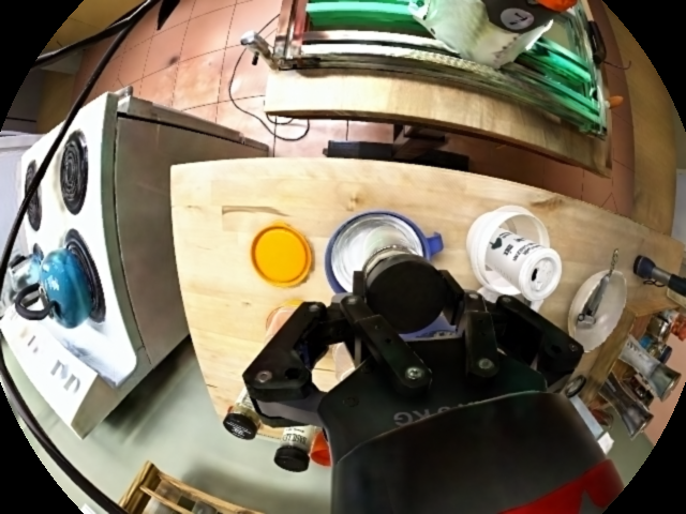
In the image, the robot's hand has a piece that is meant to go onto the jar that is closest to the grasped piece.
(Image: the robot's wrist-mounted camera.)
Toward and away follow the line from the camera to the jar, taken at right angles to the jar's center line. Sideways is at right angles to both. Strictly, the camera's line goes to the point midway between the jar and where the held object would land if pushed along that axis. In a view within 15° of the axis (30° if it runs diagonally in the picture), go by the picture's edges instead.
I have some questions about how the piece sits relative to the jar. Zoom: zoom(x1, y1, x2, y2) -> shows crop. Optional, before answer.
zoom(330, 220, 460, 350)
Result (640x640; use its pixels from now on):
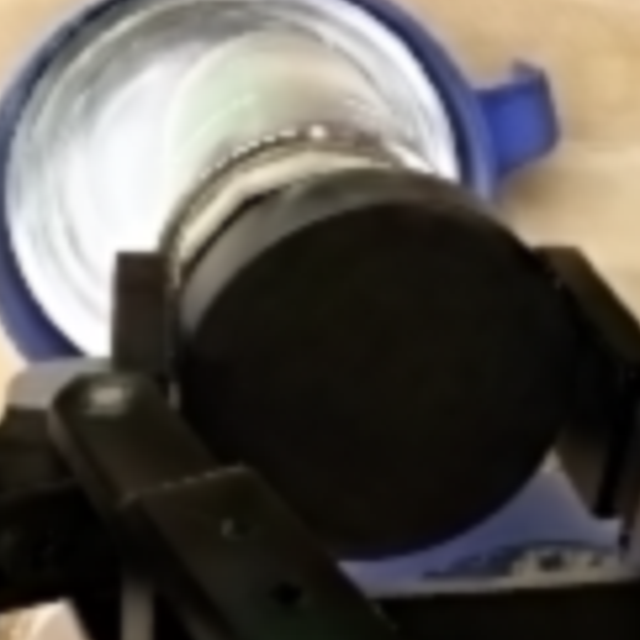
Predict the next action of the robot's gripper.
Tilt the piece's tail end 2° left, pivoting on its leading end. Move the piece 4 mm left and 1 mm farther from the camera. Then push it straight on.
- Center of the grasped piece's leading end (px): [364, 351]
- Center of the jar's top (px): [324, 312]
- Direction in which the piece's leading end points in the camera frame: [0.04, -0.30, 0.95]
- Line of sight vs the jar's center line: 23°
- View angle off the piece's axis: 28°
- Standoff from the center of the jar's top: 17 mm
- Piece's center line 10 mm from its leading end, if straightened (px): [375, 384]
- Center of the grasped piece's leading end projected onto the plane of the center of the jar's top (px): [348, 301]
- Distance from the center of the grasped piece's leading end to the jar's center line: 4 mm
